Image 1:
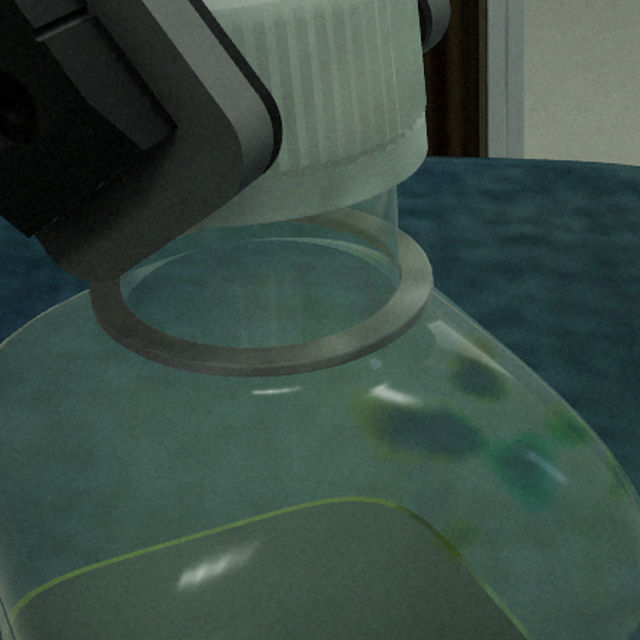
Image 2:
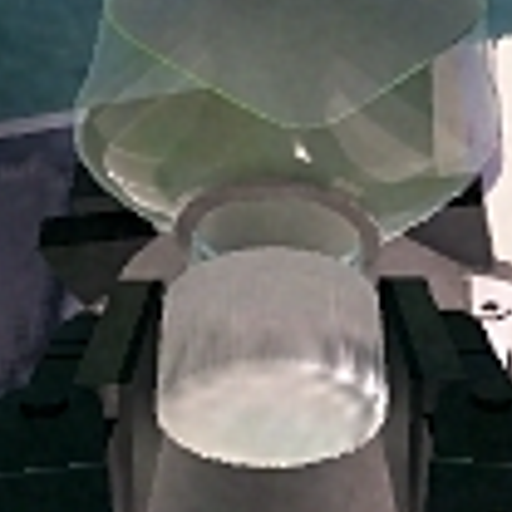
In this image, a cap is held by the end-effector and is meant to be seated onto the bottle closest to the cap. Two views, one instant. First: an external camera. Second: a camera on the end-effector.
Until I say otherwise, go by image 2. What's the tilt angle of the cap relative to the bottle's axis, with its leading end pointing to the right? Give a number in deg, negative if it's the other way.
-3
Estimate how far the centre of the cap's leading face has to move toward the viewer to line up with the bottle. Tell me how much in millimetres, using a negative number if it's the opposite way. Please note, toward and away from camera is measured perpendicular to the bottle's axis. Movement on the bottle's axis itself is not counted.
0
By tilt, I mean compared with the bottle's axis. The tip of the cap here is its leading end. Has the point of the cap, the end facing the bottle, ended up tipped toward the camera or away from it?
Away from it
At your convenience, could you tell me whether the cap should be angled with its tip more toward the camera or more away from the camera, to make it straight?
Toward
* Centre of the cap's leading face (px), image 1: [247, 160]
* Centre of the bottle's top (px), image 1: [257, 272]
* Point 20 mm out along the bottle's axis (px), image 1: [243, 72]
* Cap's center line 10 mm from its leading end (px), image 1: [235, 54]
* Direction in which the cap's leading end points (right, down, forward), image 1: [0.14, 0.96, 0.26]
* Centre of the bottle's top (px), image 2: [277, 246]
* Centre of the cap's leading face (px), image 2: [272, 311]
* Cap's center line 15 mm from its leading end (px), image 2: [271, 402]
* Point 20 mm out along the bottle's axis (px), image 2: [269, 364]
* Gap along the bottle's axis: 12 mm
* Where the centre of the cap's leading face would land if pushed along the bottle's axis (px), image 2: [276, 245]
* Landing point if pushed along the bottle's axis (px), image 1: [255, 272]
